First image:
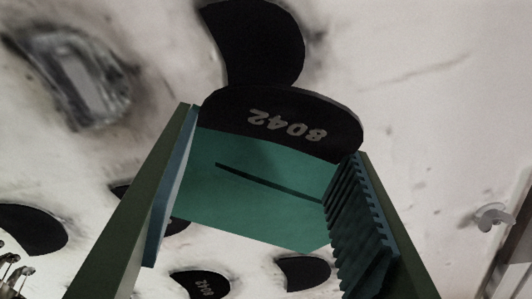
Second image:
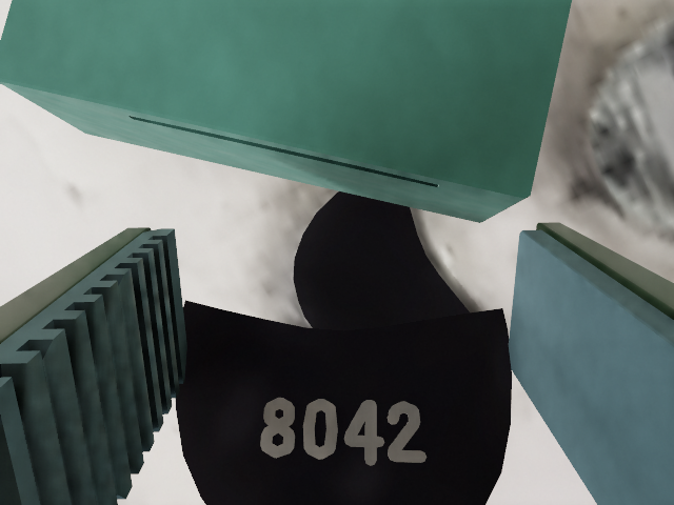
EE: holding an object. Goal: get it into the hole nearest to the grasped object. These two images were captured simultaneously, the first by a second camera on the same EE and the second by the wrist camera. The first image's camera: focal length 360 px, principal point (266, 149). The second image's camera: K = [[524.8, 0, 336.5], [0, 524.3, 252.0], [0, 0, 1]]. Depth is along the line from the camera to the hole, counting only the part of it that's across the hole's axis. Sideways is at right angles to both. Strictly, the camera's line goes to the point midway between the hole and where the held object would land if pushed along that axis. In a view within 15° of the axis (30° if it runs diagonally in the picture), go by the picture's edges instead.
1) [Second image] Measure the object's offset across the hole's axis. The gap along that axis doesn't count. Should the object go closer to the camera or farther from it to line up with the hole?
Farther
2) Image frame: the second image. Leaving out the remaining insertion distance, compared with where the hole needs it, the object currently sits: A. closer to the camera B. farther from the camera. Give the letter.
A
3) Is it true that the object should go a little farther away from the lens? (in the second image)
Yes
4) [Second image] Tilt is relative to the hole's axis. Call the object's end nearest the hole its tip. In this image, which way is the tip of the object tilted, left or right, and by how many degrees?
Left, 9 degrees
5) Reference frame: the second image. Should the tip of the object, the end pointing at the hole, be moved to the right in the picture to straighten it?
Yes
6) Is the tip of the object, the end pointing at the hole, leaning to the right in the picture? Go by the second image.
No
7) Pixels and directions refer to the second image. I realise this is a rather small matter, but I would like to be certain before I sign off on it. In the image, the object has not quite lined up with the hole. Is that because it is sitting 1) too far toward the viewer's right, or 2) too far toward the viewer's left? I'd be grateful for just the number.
1
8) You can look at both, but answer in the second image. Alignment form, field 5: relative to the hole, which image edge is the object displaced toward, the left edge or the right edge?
Right edge
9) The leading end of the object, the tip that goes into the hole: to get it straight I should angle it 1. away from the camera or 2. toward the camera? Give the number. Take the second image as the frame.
2
